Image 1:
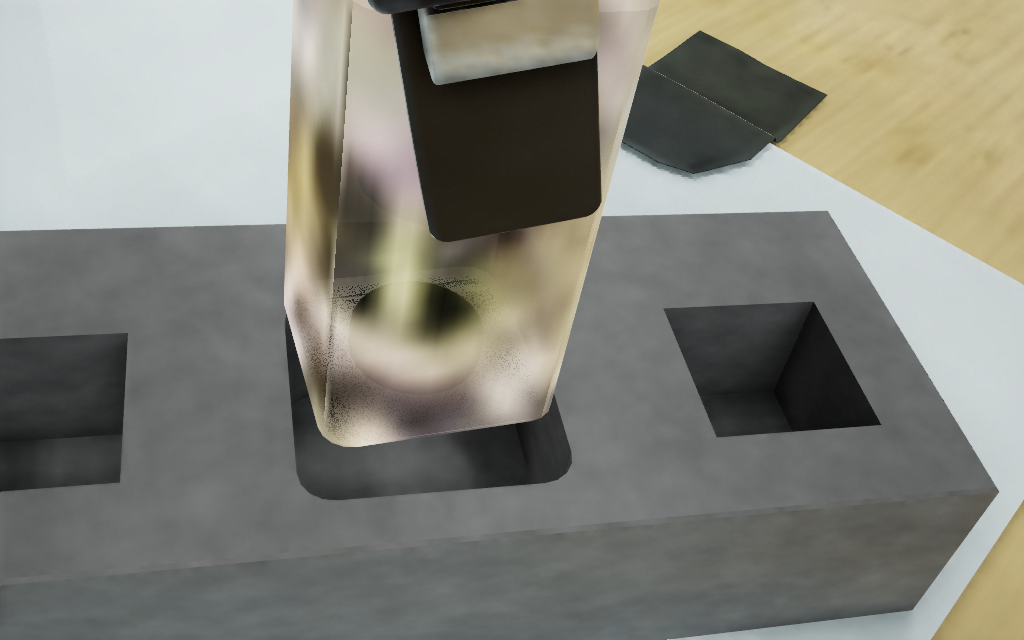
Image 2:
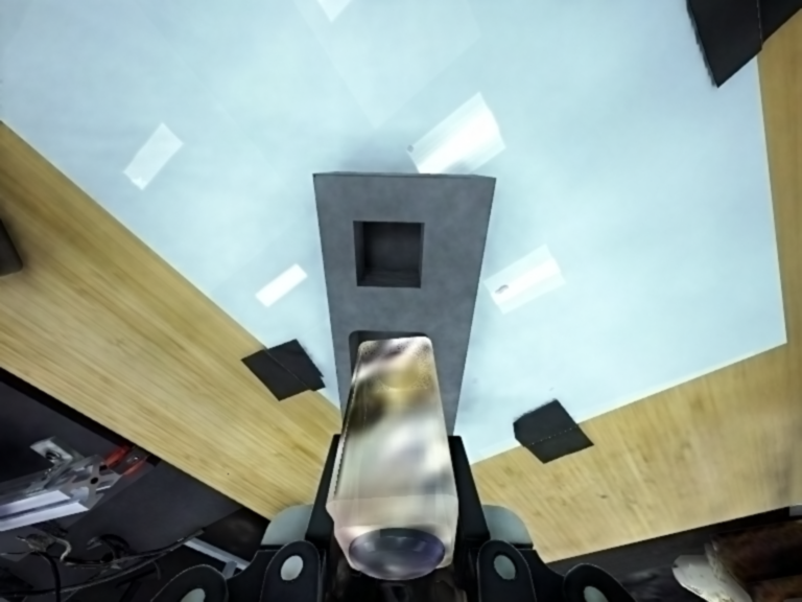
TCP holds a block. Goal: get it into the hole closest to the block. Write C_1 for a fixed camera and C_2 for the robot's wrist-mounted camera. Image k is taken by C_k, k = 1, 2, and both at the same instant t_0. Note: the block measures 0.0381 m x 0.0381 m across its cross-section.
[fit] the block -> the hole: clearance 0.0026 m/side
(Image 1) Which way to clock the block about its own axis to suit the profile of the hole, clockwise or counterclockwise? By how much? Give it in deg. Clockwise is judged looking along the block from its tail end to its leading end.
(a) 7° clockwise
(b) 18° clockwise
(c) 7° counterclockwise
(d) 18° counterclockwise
a

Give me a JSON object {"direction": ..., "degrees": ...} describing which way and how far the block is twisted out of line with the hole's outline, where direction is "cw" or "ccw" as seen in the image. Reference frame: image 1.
{"direction": "ccw", "degrees": 7}

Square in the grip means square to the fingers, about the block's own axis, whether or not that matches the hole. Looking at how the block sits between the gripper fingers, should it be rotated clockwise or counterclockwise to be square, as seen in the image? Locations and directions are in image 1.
Clockwise

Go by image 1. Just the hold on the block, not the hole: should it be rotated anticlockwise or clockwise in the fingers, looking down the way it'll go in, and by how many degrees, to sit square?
Clockwise, 8°

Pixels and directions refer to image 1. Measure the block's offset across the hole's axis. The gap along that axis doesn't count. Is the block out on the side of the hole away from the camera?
Yes

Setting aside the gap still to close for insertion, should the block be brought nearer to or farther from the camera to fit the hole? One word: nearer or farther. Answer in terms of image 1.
nearer

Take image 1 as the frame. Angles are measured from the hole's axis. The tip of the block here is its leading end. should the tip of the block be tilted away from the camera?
yes

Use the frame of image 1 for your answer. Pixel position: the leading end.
(413, 352)

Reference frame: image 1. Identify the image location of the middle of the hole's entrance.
(423, 385)

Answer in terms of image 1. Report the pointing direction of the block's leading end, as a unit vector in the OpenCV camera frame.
[-0.16, 0.73, 0.67]

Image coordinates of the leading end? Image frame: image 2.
(398, 365)

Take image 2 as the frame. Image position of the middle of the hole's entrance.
(388, 363)

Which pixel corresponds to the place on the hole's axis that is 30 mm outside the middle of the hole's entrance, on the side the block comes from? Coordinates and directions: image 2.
(384, 407)

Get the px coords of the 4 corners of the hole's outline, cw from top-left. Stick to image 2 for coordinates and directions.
(347, 330), (430, 332), (425, 392), (352, 390)

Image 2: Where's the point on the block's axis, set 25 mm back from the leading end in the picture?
(397, 402)

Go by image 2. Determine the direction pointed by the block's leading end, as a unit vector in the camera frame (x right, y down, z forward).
[0.00, -0.49, 0.87]

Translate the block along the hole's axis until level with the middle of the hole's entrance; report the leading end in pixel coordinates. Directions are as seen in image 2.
(398, 362)

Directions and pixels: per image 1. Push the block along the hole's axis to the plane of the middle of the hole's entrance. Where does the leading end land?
(412, 362)
